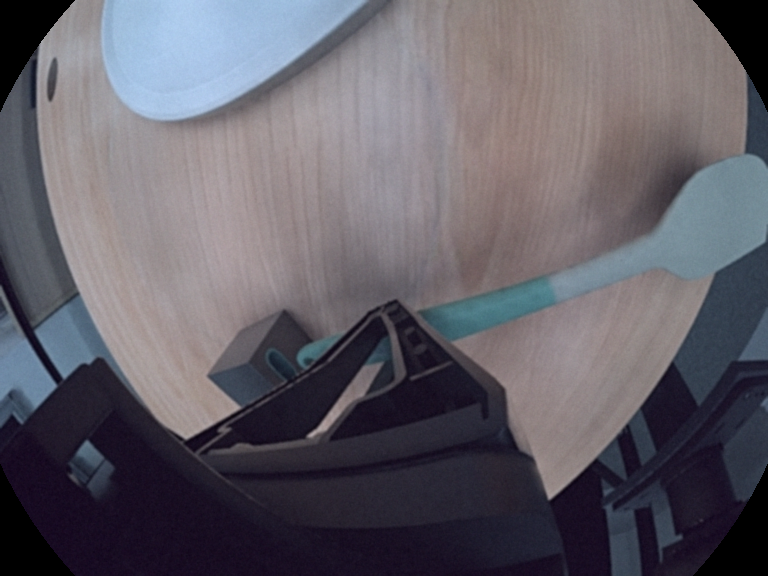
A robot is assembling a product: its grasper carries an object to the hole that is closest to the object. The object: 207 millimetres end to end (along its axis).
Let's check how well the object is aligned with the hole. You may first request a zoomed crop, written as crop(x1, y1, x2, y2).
crop(210, 240, 400, 430)
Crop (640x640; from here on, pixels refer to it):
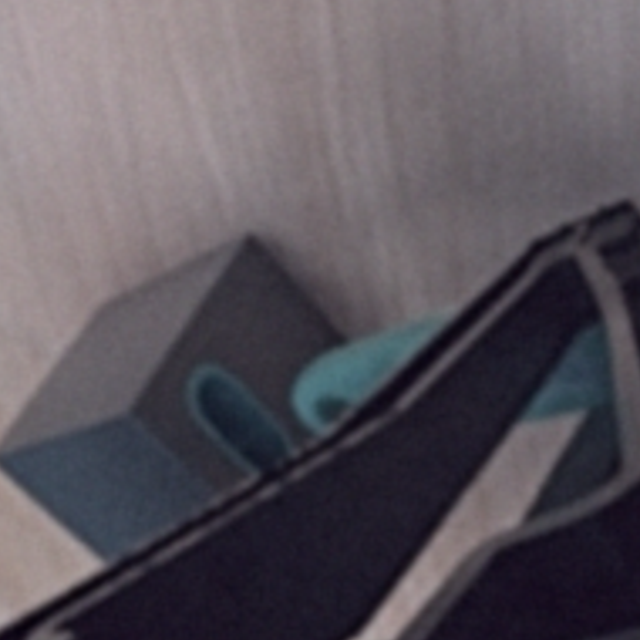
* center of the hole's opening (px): (243, 426)
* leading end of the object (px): (308, 412)
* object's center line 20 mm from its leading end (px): (418, 384)
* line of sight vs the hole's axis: 40°
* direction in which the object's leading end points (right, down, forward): [-0.83, 0.32, 0.45]
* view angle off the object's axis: 43°
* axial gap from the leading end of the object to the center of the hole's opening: 9.3 mm
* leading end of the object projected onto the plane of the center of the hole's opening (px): (264, 424)
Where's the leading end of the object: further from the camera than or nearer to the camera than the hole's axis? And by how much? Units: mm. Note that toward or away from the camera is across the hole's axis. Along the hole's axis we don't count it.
3.9 mm further
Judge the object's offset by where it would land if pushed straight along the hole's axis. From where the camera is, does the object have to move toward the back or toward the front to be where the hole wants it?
front
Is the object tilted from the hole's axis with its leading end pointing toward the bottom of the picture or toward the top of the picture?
up
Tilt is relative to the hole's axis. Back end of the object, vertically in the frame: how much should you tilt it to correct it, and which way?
2°, up
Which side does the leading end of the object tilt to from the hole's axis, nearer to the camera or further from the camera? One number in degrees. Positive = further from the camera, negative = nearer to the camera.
1
